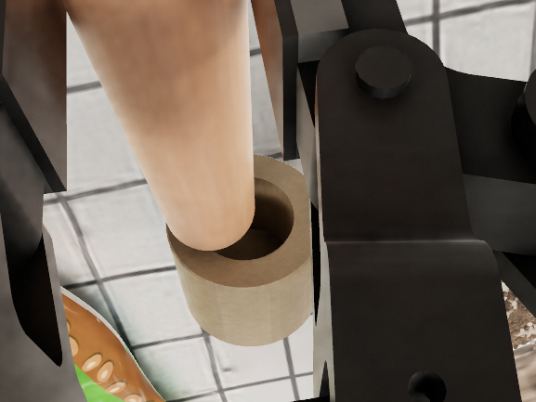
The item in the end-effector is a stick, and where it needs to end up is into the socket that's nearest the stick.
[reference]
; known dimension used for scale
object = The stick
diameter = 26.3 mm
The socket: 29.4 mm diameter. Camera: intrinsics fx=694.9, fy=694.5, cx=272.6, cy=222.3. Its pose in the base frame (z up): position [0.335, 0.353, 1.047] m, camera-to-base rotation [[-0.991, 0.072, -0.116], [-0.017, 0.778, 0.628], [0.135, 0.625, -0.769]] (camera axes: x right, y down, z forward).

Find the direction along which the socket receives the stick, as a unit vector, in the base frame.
[-0.08, 0.94, -0.33]
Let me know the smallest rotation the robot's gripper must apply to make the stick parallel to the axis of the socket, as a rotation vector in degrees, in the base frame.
[15, 1, 0]
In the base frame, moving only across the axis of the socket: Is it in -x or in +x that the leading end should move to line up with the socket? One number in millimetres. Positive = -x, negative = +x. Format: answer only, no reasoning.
+9.9
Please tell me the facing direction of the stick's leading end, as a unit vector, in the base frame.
[-0.08, 0.82, -0.56]
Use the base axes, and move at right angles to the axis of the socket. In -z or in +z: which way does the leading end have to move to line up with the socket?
+z
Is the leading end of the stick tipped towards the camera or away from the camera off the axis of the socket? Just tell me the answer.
Away
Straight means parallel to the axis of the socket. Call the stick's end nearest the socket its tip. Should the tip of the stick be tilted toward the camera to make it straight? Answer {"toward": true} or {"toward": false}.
{"toward": true}
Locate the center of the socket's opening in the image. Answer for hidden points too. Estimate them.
[245, 217]
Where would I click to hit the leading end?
[210, 208]
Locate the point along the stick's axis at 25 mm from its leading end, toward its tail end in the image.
[203, 179]
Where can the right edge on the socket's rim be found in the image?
[293, 210]
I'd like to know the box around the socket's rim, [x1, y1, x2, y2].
[196, 177, 293, 260]
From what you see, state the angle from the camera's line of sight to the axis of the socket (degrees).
31.9
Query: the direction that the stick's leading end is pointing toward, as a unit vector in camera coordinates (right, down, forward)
[-0.01, 0.28, 0.96]
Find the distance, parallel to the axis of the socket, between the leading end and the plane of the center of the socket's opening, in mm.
5.4 mm
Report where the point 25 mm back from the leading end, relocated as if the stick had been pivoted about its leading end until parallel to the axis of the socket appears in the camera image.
[200, 158]
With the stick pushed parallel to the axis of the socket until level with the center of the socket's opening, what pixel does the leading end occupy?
[211, 218]
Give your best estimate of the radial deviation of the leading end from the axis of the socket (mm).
10.0
